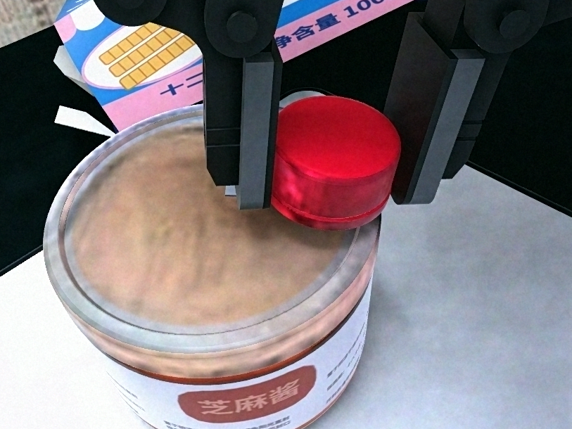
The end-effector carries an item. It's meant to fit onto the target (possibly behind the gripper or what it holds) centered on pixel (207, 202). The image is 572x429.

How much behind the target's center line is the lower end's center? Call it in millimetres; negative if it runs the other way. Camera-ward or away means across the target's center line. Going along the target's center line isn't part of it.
-3.7
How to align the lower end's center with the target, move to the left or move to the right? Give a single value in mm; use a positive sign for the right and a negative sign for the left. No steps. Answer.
-29.2
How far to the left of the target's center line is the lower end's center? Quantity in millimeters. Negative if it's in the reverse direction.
-29.2
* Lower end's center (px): [324, 182]
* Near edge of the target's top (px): [206, 356]
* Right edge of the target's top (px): [378, 185]
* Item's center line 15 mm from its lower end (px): [335, 132]
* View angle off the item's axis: 47°
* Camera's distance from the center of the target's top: 13.9 cm
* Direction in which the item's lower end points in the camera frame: [0.00, 0.71, 0.71]
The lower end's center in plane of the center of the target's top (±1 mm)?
No
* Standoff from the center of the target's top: 6.6 mm
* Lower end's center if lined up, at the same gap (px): [203, 184]
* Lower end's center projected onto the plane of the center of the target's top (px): [324, 201]
